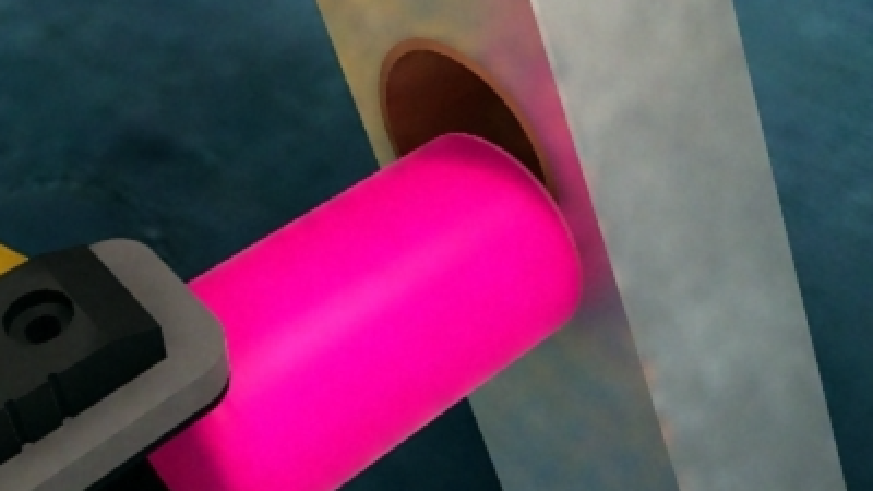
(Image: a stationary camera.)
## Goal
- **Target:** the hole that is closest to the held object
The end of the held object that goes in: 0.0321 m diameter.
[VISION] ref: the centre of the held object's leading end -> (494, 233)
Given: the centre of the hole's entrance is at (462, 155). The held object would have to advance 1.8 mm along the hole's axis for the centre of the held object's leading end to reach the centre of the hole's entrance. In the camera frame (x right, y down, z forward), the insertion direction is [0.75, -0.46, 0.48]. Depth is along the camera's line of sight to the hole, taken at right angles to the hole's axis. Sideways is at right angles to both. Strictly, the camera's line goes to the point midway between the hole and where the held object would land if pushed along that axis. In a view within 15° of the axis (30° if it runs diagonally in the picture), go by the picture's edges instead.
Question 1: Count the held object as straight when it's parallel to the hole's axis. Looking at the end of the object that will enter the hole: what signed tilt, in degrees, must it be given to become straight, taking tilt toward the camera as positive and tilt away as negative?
4°
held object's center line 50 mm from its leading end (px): (202, 442)
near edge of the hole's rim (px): (515, 114)
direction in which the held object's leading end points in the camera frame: [0.72, -0.43, 0.54]
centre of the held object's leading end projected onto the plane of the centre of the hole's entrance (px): (502, 226)
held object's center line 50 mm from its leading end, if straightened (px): (195, 444)
